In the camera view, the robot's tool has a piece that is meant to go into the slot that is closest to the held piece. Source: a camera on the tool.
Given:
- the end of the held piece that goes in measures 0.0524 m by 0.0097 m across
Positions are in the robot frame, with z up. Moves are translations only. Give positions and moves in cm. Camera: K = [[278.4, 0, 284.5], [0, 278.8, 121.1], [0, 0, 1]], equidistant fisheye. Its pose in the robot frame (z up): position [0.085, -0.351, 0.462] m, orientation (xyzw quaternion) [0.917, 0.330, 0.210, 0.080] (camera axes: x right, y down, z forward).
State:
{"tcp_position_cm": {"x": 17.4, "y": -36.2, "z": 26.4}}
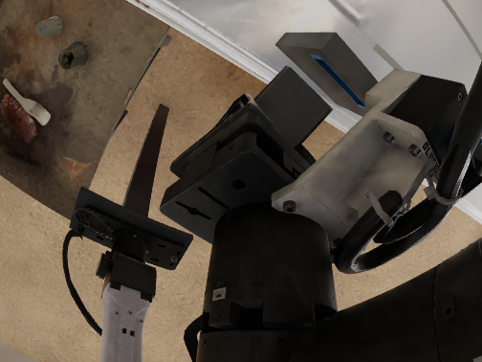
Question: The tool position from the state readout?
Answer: {"x": 17.4, "y": -36.2, "z": 26.4}
